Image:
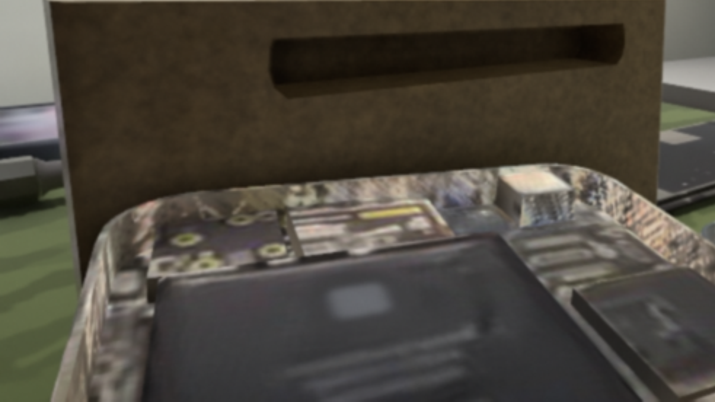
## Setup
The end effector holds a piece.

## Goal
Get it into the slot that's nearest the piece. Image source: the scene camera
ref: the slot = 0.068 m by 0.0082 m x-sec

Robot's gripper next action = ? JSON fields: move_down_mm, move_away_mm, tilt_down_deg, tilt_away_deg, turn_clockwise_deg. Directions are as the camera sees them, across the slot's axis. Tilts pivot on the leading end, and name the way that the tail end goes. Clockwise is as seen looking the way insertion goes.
{"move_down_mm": -24.8, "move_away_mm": 11.6, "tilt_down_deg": -10, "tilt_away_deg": 9, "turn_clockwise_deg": -3}
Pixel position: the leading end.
(389, 193)
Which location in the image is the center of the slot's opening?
(484, 54)
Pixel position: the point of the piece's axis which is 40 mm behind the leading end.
(504, 366)
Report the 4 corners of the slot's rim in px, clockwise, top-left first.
(266, 38), (625, 23), (623, 64), (270, 100)
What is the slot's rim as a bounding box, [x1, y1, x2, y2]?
[266, 23, 625, 100]
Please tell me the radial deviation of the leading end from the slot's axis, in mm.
27.4 mm
